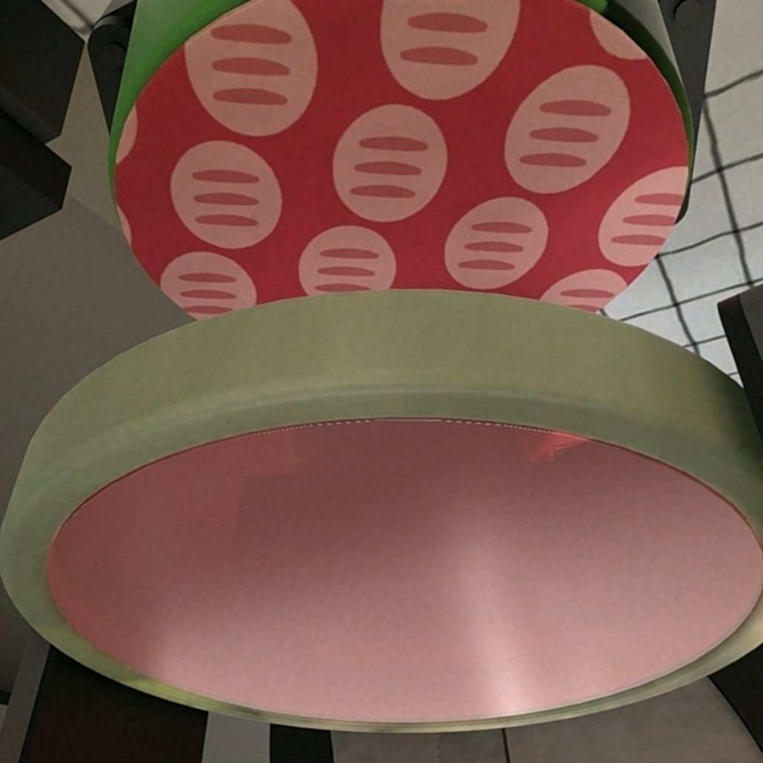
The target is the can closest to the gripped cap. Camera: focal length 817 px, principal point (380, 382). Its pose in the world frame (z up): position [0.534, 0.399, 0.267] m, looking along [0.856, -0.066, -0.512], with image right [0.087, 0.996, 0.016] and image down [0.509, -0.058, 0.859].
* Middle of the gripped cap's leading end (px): (400, 542)
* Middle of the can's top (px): (399, 229)
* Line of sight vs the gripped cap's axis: 62.3°
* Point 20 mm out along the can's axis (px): (405, 372)
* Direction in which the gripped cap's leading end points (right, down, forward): [0.01, -0.78, 0.63]
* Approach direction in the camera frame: [-0.02, -0.86, 0.51]
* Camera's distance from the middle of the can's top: 9.9 cm
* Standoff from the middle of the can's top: 38 mm
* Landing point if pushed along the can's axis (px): (391, 245)
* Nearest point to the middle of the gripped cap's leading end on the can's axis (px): (411, 532)
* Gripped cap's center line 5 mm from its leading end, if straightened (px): (402, 593)
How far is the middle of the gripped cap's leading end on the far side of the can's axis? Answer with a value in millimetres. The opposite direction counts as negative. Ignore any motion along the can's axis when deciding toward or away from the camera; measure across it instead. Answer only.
3
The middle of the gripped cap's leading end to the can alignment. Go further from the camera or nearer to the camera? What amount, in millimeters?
Nearer, 3 mm
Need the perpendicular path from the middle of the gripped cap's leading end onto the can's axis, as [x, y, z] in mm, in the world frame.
[-2.7, 1.2, 0.0]
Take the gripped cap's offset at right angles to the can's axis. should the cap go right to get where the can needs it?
yes
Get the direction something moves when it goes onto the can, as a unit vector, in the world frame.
[0.00, 0.00, -1.00]
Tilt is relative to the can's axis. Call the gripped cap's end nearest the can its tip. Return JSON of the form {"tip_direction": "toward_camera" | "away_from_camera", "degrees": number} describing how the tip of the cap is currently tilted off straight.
{"tip_direction": "away_from_camera", "degrees": 8.0}
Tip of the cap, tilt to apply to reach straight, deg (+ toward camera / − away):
8.0°
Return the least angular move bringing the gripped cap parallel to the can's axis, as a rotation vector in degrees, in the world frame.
[-1, 8, 0]
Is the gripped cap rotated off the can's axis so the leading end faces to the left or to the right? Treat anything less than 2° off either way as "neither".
neither
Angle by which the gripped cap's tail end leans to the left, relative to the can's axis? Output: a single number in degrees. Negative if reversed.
1.3
